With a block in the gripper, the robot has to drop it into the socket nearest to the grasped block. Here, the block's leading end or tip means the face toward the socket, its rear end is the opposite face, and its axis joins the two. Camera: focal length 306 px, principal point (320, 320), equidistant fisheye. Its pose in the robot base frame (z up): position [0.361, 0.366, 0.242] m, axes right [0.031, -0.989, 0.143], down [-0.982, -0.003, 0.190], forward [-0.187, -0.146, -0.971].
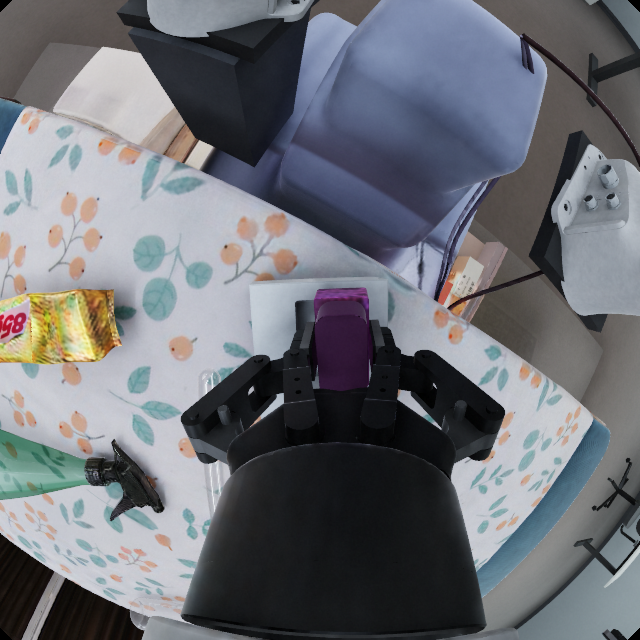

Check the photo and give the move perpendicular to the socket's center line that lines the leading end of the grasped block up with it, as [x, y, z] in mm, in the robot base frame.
[-11.6, 13.2, 0.0]
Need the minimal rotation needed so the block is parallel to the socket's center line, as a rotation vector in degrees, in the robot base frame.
[13, 13, 0]
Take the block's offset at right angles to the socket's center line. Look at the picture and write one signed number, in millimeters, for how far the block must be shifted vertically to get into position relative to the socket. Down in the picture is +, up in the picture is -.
+11.2 mm
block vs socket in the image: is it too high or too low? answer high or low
high
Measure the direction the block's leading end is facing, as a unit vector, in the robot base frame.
[0.22, -0.22, -0.95]
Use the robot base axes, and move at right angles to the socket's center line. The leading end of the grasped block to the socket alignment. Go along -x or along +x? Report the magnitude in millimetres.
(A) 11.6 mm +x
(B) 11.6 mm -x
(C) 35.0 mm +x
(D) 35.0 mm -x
B
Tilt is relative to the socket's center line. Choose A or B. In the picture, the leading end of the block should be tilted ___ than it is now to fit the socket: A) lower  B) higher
A
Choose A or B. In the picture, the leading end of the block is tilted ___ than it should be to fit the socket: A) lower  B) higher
B
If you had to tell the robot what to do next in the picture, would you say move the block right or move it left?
I'd say move it left.
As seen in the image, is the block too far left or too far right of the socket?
Too far right
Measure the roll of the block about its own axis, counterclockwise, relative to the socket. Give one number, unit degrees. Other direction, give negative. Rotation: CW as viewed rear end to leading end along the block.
3
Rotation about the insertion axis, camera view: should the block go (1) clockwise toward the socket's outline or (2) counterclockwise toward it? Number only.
1
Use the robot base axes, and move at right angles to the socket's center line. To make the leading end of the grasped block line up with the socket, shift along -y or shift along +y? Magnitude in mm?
13.2 mm +y
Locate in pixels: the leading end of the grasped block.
(343, 333)
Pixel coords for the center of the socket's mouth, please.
(321, 345)
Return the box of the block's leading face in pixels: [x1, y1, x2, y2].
[316, 287, 367, 373]
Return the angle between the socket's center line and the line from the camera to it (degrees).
18
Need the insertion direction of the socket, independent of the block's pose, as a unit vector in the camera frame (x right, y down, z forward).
[-0.14, -0.19, 0.97]
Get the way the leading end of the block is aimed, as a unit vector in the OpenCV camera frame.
[0.08, -0.39, 0.92]
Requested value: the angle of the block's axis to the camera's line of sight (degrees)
26
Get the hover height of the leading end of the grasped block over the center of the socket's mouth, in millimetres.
10.4
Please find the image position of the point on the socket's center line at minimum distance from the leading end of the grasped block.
(323, 349)
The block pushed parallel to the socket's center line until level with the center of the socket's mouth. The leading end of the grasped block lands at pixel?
(340, 329)
